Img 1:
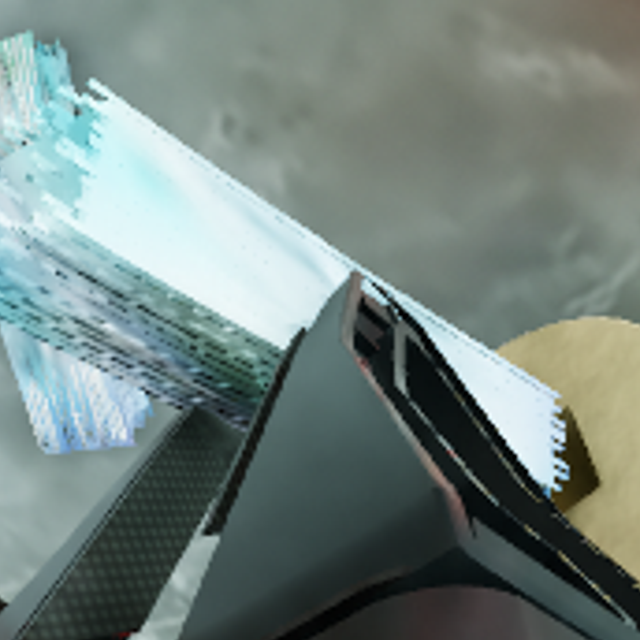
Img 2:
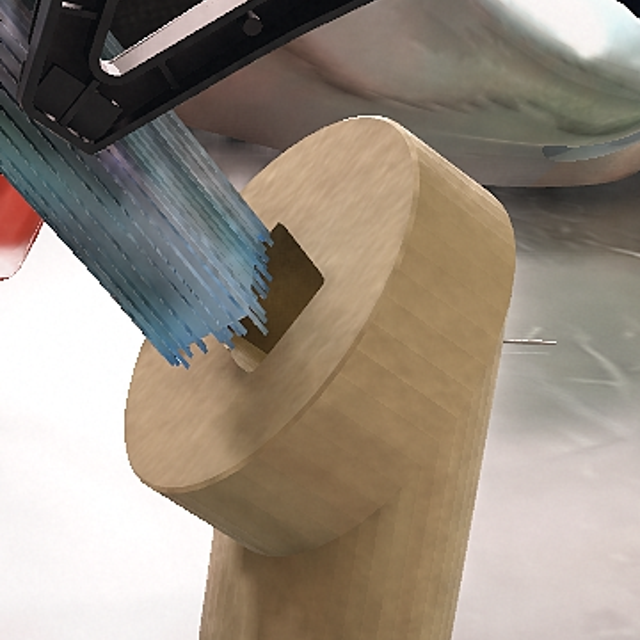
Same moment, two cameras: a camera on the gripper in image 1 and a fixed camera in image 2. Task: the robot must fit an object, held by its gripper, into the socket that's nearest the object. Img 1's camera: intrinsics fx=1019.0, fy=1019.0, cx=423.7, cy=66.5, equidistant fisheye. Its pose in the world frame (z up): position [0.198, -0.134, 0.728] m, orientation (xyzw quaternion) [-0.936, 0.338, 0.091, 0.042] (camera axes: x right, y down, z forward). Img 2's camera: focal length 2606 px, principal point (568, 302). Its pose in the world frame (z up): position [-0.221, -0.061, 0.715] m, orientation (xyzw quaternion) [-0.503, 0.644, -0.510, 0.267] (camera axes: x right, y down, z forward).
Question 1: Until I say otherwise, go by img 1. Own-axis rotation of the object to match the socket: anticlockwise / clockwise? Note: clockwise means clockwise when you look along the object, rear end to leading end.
anticlockwise
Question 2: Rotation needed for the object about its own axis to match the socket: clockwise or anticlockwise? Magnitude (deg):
23° anticlockwise
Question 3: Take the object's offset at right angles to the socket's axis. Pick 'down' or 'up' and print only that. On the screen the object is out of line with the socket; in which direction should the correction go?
down
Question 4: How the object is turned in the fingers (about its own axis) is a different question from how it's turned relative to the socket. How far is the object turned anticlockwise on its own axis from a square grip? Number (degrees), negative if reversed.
-22
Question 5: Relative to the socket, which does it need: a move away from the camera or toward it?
toward
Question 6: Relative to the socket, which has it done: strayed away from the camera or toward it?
away
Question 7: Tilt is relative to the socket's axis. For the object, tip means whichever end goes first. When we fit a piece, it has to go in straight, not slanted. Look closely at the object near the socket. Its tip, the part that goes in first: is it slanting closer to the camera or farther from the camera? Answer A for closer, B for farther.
B
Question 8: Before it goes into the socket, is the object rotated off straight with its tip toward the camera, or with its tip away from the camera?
It's rotated with its tip away from the camera.
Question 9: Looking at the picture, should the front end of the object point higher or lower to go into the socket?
lower
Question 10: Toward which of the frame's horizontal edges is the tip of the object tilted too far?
Toward the top edge
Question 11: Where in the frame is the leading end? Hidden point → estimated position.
(499, 462)
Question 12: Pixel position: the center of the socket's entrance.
(519, 490)
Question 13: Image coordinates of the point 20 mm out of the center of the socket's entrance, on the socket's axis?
(442, 434)
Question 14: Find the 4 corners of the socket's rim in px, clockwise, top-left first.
(444, 493), (568, 403), (604, 484), (467, 577)
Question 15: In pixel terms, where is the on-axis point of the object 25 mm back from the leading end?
(411, 417)
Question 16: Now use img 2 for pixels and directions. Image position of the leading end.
(228, 310)
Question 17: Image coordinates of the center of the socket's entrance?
(263, 297)
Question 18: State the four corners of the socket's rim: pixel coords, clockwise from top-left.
(279, 219), (327, 280), (247, 380), (204, 314)
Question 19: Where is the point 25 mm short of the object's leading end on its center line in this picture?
(133, 195)
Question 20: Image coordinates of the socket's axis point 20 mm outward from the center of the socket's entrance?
(164, 229)
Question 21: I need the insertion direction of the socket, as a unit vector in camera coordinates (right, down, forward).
[0.69, 0.51, 0.51]
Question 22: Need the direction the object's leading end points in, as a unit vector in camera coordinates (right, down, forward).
[0.51, 0.69, 0.51]
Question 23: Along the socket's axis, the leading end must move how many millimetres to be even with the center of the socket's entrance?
3.4 mm
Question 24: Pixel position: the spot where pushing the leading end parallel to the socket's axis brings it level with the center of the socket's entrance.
(245, 321)
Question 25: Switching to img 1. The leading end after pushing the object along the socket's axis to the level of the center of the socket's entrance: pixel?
(511, 470)
